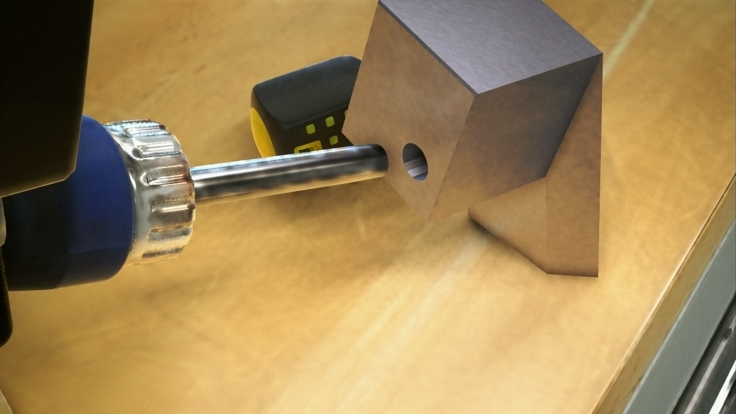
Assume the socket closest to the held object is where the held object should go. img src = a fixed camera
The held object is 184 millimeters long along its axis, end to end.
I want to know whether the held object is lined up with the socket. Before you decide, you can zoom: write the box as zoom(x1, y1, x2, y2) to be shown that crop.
zoom(230, 20, 460, 250)
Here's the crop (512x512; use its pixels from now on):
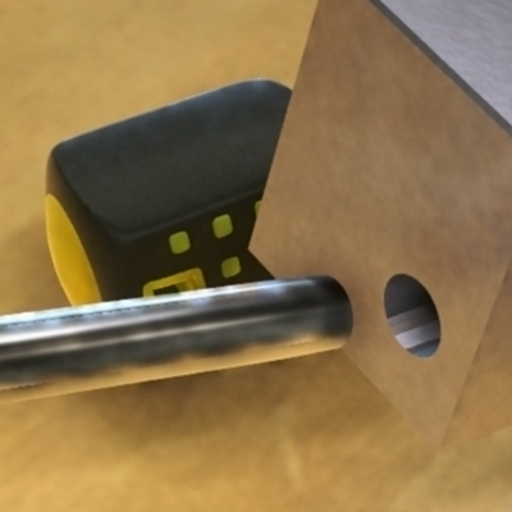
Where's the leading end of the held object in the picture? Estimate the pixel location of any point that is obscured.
(329, 312)
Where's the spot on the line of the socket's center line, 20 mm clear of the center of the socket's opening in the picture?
(264, 369)
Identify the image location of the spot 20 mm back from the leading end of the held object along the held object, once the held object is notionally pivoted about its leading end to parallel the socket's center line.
(175, 366)
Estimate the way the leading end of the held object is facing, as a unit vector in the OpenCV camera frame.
[0.77, -0.12, 0.62]
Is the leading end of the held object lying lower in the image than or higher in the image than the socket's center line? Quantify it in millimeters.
3.3 mm higher
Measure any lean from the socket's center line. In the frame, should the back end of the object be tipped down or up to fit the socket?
down
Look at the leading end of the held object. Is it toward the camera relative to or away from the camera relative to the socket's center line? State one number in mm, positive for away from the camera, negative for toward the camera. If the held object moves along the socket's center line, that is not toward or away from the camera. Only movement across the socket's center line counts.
1.8
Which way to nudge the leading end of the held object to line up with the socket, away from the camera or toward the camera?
toward
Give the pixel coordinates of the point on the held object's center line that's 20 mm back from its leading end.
(175, 331)
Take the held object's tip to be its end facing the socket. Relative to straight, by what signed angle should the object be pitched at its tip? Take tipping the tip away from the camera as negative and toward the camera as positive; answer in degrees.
+4.8°
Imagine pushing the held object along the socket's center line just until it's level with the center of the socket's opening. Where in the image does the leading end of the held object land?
(392, 290)
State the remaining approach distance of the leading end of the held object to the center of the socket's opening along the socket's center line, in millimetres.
8.8 mm
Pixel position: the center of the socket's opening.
(412, 315)
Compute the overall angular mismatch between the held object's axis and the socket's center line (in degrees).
10.5
